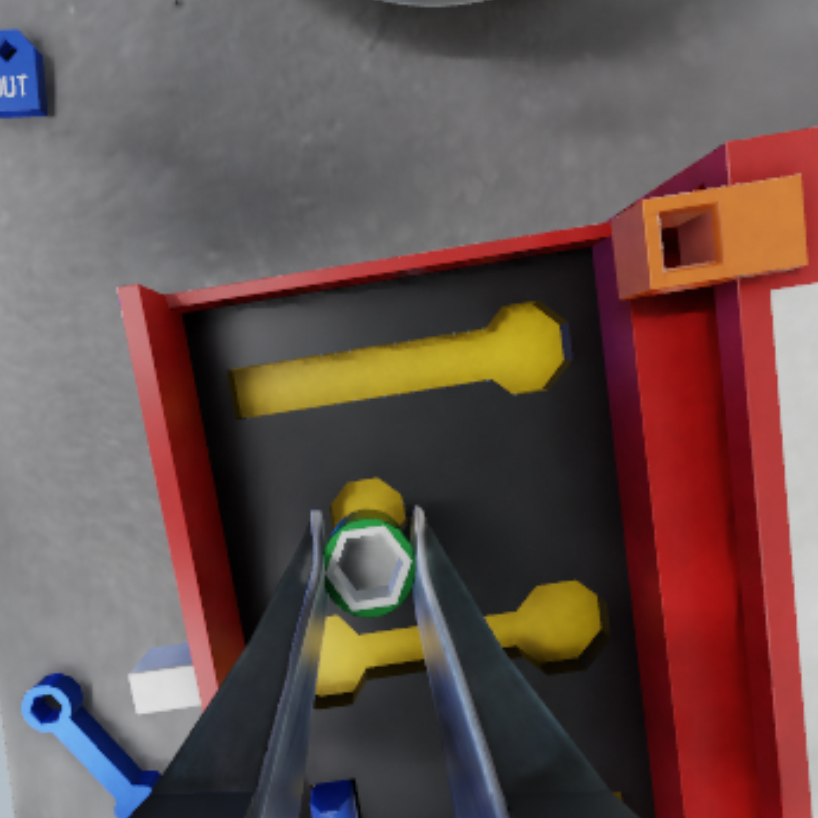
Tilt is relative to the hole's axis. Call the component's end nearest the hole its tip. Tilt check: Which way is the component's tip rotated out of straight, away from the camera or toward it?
The tip is rotated 13° away from the camera.

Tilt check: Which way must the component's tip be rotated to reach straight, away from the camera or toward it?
The tip must be rotated 13° toward the camera.

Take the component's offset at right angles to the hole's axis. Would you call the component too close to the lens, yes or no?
No

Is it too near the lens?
No
